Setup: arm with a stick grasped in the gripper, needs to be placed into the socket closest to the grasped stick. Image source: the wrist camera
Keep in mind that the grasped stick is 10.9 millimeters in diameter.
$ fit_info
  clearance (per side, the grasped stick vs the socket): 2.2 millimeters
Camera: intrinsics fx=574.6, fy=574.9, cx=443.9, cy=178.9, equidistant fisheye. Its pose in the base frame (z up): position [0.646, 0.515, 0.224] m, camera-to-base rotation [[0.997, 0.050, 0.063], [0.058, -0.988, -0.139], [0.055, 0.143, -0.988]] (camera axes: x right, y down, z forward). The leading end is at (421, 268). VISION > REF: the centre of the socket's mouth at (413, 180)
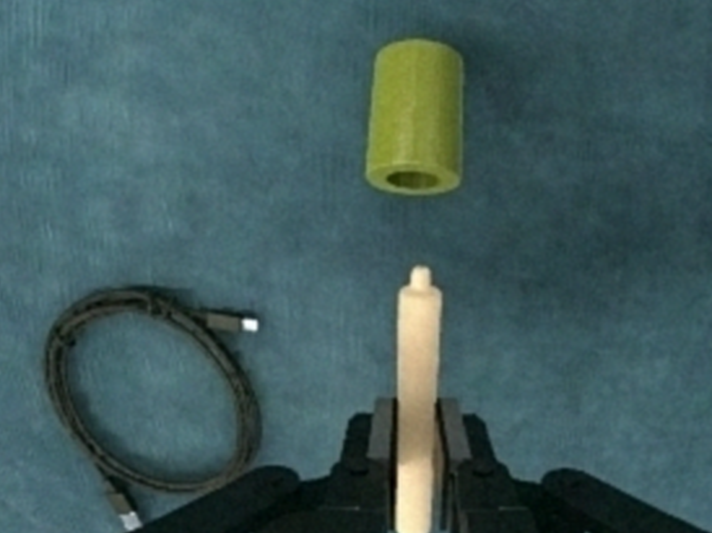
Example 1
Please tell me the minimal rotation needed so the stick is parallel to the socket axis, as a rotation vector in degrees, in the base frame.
[-29, 0, -1]

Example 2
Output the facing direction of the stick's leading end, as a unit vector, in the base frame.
[-0.02, 1.00, 0.03]

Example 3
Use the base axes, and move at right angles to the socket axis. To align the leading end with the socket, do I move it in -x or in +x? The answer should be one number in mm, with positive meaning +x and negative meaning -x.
-2.9

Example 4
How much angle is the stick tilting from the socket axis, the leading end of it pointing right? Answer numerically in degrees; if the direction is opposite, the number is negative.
0

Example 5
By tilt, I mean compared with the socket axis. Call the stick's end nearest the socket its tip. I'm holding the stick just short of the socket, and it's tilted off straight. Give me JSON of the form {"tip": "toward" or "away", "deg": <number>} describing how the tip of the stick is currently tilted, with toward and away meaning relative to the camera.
{"tip": "toward", "deg": 29}

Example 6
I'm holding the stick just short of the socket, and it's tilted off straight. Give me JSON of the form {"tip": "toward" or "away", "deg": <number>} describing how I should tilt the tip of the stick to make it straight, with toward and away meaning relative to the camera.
{"tip": "away", "deg": 29}

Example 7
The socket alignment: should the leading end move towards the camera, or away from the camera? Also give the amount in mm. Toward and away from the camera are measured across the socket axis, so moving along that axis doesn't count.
Hard to tell from this view: probably between 1.0 mm away and 11.0 mm away. I'd look again from closer, or from another side.
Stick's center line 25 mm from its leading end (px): (418, 354)
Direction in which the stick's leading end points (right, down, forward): [0.05, -0.98, -0.17]
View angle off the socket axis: 71°
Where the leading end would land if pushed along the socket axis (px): (424, 174)
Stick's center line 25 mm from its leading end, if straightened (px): (417, 365)
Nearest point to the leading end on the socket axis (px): (409, 271)
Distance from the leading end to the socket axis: 6.3 mm
